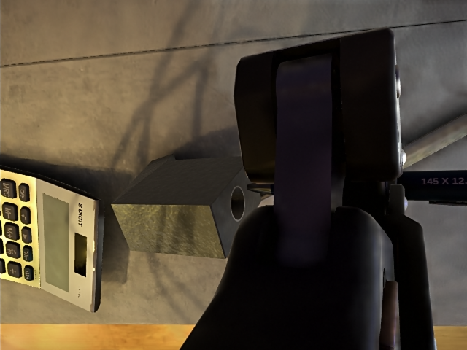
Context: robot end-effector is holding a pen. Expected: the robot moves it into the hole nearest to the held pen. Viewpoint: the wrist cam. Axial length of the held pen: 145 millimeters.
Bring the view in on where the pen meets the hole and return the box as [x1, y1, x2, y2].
[210, 110, 320, 220]
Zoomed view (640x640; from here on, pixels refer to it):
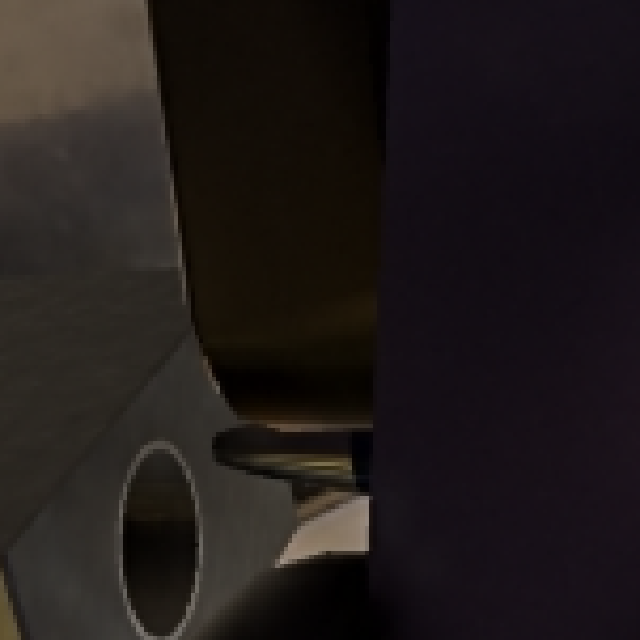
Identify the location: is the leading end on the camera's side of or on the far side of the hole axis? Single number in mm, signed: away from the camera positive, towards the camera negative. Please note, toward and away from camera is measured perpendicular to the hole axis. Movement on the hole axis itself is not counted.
2.5
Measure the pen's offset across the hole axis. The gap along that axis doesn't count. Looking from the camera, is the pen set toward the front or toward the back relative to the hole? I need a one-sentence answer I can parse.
It is set toward the back.
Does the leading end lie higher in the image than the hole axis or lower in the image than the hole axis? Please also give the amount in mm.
Higher, 8.4 mm
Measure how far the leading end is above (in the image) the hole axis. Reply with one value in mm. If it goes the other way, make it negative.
8.4
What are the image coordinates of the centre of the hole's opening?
[161, 543]
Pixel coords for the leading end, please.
[219, 448]
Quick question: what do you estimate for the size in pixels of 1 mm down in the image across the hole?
11.4
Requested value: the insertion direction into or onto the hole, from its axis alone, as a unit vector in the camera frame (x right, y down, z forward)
[-0.90, 0.03, 0.44]
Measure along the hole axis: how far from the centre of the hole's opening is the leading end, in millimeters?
4.5 mm
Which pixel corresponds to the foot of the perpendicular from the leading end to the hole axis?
[208, 543]
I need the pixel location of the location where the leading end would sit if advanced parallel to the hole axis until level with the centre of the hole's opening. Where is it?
[172, 449]
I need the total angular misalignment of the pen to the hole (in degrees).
1.0°
